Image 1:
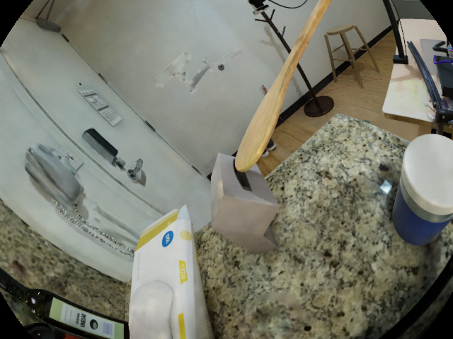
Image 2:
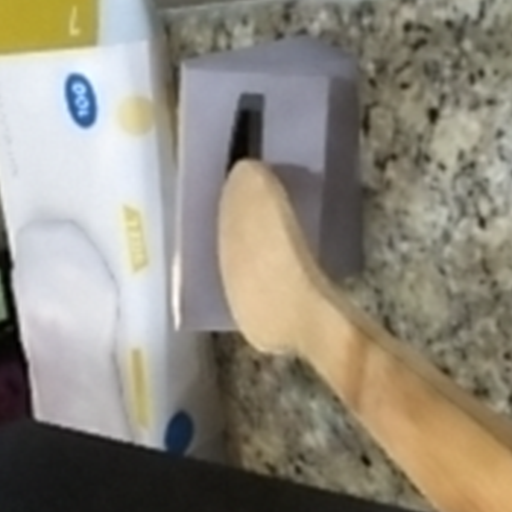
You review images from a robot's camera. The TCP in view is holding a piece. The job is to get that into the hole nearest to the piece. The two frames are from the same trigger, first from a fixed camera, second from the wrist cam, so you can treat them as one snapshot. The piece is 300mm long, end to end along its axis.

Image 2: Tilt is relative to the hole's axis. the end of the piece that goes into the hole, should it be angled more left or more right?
right
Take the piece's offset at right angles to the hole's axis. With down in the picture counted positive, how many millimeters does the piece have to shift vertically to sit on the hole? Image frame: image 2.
-9.8 mm
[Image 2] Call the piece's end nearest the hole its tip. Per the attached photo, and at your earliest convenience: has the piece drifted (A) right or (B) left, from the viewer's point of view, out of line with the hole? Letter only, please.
B
